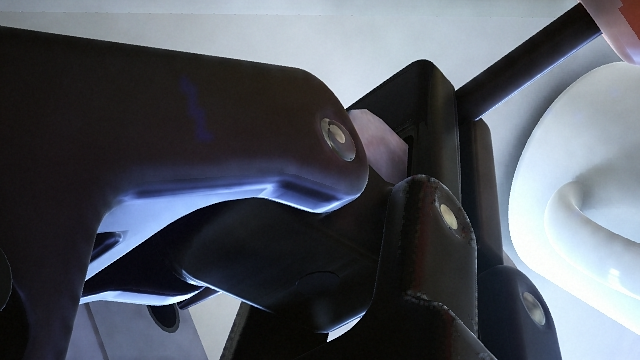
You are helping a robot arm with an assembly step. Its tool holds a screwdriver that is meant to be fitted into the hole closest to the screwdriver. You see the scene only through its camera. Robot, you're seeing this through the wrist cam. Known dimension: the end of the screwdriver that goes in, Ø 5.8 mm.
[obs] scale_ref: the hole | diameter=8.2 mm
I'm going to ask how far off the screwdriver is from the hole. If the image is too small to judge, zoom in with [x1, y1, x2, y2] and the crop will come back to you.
[120, 260, 220, 360]
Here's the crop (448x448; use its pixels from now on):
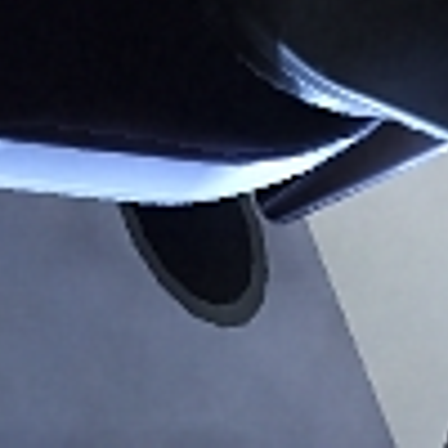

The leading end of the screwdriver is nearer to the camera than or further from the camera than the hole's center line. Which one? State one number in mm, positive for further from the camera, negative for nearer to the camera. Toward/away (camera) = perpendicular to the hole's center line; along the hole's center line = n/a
3.6

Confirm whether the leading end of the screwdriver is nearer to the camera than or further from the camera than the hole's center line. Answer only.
further

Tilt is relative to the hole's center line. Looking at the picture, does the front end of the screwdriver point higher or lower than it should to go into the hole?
lower

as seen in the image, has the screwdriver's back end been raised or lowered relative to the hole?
it's been raised.

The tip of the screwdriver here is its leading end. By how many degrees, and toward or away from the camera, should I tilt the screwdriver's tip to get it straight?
6 degrees, toward the camera.

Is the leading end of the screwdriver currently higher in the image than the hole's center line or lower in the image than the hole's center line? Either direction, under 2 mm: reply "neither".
neither

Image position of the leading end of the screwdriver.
(272, 204)

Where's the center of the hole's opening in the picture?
(190, 212)

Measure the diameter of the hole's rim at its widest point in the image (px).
202 px

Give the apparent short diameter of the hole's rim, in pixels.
102 px

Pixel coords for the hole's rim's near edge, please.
(144, 236)

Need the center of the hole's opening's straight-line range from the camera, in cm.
14.6 cm

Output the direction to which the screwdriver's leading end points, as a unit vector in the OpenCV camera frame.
[-0.76, 0.55, 0.35]

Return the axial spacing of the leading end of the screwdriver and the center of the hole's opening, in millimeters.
1.5 mm

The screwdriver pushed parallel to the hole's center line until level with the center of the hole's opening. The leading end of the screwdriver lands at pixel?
(243, 220)
